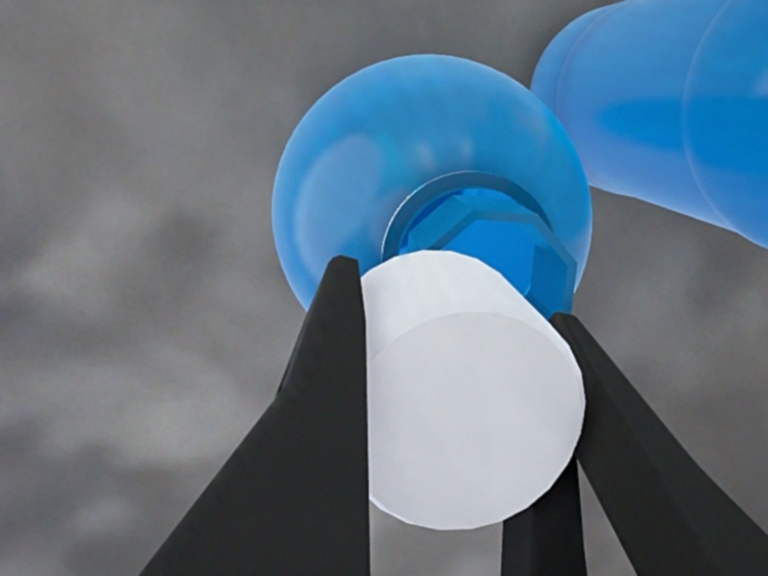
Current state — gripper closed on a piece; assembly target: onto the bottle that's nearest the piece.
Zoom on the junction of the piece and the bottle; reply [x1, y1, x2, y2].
[200, 70, 670, 540]
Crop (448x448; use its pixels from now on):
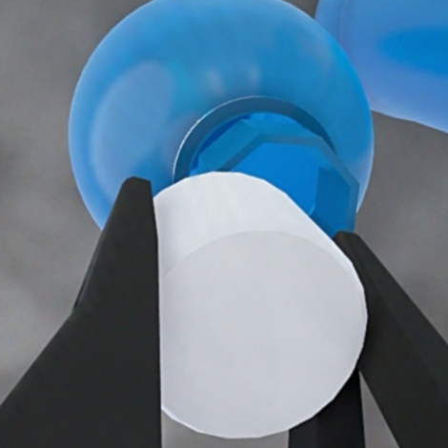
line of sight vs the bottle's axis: 17°
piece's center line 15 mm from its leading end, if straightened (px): (231, 301)
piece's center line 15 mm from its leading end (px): (238, 309)
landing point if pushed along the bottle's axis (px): (213, 258)
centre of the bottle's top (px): (283, 209)

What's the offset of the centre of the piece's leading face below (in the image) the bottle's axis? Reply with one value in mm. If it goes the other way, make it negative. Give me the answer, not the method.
7.8

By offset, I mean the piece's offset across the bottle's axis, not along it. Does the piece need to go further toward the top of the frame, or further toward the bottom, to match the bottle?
Further toward the top
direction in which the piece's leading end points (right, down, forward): [-0.14, -0.28, 0.95]

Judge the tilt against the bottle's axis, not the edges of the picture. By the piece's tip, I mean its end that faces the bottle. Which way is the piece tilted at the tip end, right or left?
Left

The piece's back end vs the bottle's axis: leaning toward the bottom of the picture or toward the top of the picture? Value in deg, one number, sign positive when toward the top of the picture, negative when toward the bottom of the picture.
-4

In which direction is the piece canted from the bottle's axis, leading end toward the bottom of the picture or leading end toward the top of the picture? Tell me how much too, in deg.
up, 4°
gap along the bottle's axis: 6.5 mm
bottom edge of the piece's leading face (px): (215, 361)
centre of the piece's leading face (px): (218, 269)
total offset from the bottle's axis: 13.6 mm
